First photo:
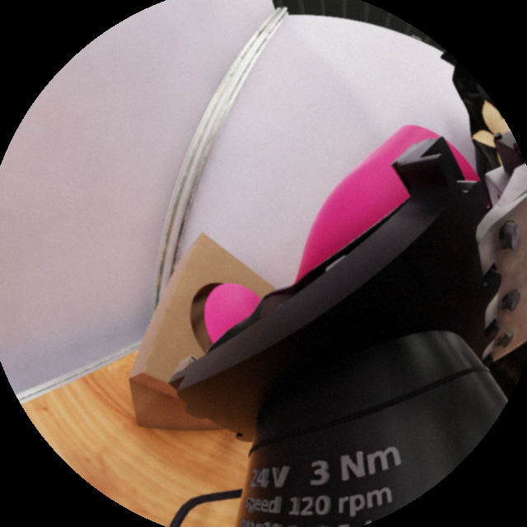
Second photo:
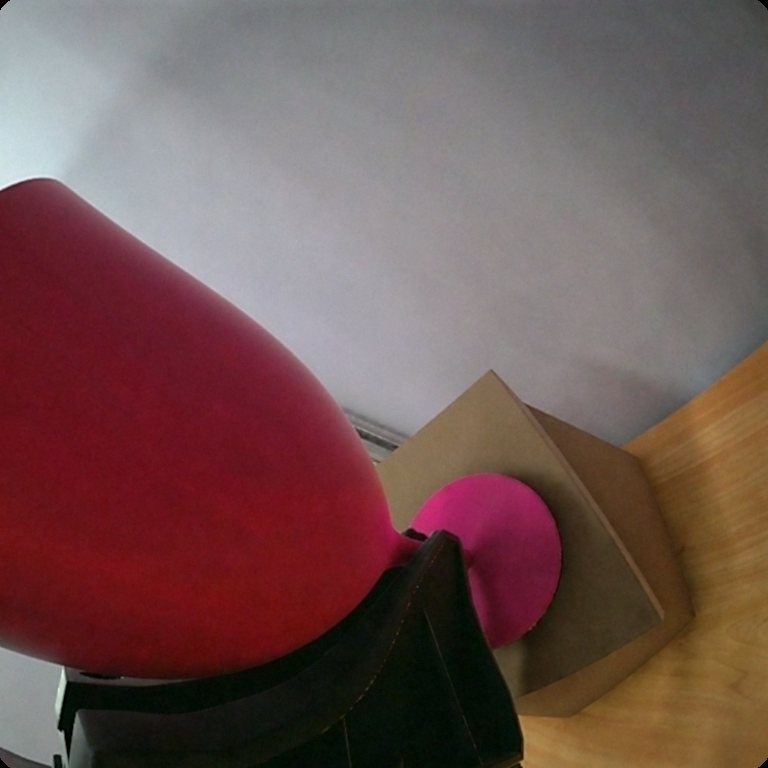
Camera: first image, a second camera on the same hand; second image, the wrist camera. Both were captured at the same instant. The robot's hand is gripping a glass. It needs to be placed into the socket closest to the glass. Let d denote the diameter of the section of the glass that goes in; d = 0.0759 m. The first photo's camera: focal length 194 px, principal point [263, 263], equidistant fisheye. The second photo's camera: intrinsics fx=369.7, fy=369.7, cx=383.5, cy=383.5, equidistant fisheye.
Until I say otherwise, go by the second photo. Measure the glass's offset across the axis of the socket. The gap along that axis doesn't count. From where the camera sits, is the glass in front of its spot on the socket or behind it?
in front

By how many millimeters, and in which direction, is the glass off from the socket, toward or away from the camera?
5.0 mm toward the camera
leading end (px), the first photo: [245, 325]
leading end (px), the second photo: [473, 561]
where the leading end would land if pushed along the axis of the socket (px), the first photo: [237, 329]
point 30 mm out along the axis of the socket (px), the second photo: [436, 556]

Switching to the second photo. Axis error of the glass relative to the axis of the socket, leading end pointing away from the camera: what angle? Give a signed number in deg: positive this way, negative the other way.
-1

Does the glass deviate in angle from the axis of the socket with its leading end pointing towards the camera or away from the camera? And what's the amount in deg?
1° towards

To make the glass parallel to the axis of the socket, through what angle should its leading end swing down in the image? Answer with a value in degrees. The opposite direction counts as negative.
1
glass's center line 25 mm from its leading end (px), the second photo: [438, 556]
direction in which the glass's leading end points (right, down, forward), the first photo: [-0.69, 0.55, 0.46]
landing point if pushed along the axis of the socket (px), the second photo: [484, 563]
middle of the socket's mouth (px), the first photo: [233, 324]
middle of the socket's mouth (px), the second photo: [474, 563]
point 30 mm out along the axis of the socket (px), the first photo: [259, 310]
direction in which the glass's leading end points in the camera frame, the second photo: [0.68, 0.43, 0.59]
